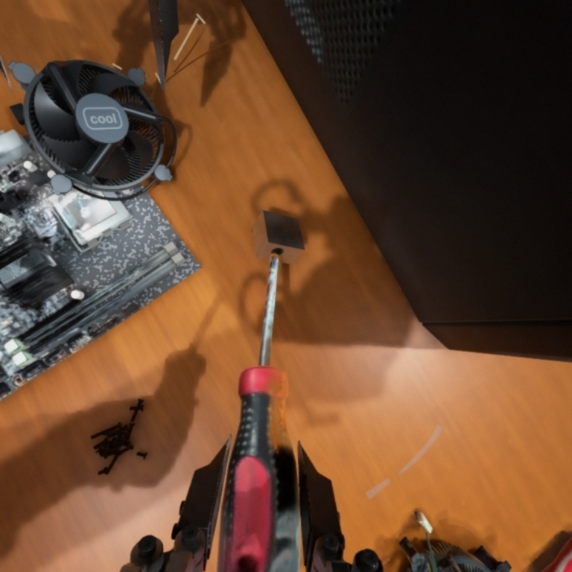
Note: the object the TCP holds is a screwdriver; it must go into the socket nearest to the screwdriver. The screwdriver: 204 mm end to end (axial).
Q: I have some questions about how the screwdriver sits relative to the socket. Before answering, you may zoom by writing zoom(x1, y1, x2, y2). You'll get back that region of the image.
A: zoom(220, 210, 320, 310)
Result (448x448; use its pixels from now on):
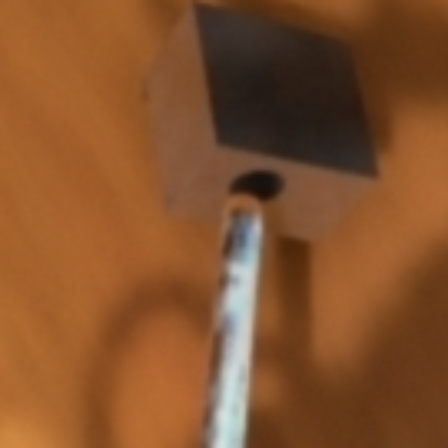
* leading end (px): (243, 203)
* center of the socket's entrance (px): (257, 186)
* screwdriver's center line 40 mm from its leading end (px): (236, 396)
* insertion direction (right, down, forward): [-0.16, -0.85, 0.49]
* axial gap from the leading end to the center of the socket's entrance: 10 mm
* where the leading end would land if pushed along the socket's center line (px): (235, 158)
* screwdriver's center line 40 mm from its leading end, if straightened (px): (278, 405)
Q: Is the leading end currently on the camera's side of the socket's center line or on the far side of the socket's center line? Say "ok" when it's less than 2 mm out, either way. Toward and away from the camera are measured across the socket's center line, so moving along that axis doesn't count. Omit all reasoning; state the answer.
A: camera's side
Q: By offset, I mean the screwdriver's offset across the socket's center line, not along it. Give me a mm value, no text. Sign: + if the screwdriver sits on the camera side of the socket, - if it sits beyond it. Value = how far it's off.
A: 10
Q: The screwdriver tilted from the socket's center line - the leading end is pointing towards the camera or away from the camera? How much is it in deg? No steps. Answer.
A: away, 6°
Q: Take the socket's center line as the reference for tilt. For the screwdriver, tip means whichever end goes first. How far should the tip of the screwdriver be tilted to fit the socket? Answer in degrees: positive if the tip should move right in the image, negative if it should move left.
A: -9°
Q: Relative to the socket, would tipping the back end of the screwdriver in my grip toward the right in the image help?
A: Yes
